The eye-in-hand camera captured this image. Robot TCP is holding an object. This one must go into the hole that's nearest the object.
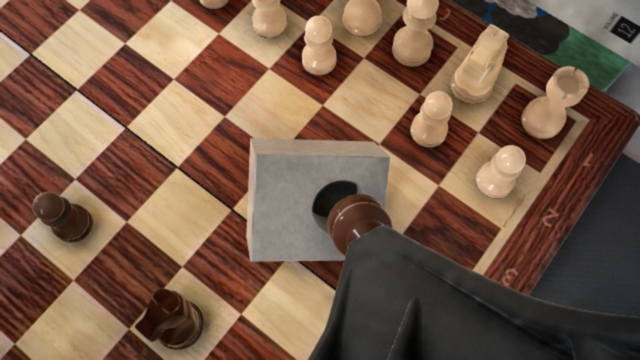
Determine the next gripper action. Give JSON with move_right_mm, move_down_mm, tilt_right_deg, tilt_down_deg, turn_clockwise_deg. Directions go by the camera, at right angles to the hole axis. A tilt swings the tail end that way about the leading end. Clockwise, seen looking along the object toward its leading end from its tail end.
{"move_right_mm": 0.0, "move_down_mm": 3.5, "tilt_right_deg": -3, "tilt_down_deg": -6, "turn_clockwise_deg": 0}
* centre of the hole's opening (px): (340, 208)
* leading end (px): (355, 220)
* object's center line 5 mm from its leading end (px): (360, 228)
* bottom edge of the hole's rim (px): (340, 234)
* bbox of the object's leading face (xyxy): [327, 193, 384, 246]
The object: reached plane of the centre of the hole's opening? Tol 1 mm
no
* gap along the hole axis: 20 mm
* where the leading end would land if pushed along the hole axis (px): (340, 197)
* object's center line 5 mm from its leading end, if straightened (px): (360, 227)
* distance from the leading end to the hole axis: 4 mm
